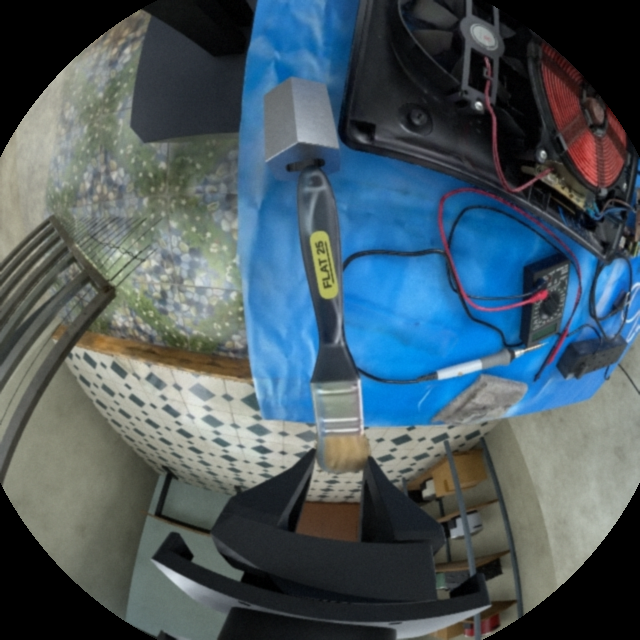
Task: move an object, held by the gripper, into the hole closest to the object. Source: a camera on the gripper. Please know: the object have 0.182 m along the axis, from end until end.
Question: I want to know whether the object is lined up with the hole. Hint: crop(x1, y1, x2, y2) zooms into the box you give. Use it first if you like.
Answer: crop(200, 110, 410, 320)
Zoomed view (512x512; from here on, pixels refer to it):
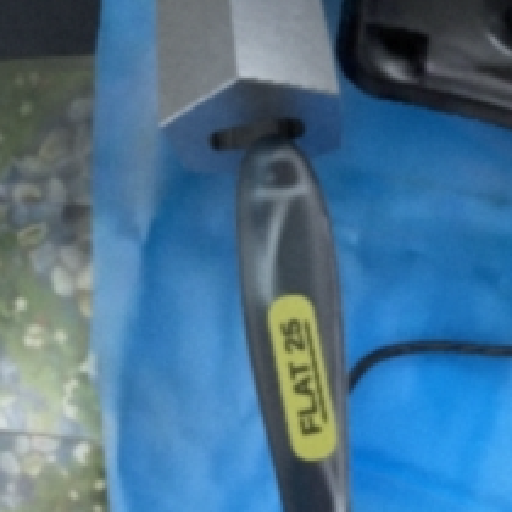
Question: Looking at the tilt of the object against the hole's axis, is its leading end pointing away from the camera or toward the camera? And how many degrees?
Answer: toward, 3 deg
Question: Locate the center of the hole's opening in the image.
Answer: (256, 134)
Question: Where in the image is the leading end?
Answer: (269, 135)
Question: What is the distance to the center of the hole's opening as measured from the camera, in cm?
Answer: 14.1 cm
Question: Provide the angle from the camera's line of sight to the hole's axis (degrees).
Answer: 57 deg
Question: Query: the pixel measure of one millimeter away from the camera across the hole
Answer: 2.3
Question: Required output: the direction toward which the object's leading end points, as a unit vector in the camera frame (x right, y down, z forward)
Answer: [-0.12, -0.99, -0.11]
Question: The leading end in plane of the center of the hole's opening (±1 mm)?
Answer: yes
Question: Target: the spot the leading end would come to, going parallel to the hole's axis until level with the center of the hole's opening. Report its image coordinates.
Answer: (269, 133)
